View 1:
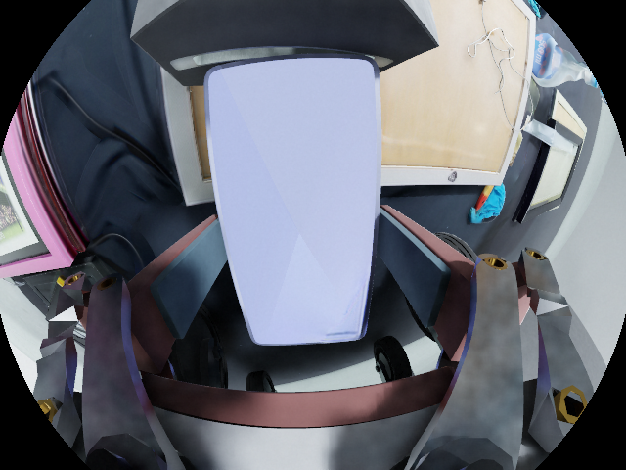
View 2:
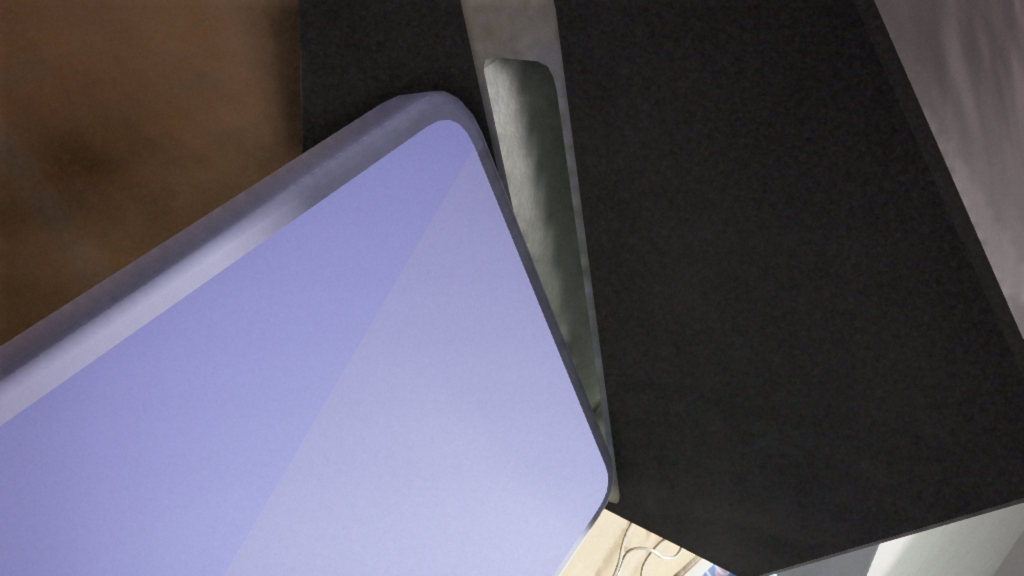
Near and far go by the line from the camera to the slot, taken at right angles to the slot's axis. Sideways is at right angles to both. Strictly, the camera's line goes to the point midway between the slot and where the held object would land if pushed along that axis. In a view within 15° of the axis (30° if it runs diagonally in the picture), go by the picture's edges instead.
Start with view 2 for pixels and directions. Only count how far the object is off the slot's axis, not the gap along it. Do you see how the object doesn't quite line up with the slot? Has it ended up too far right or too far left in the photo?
It's ended up too far left.

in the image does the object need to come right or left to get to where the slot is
right

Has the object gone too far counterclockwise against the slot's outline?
Yes

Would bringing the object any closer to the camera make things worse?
No

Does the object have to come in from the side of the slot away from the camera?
Yes

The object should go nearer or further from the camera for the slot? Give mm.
Nearer, 3.3 mm.
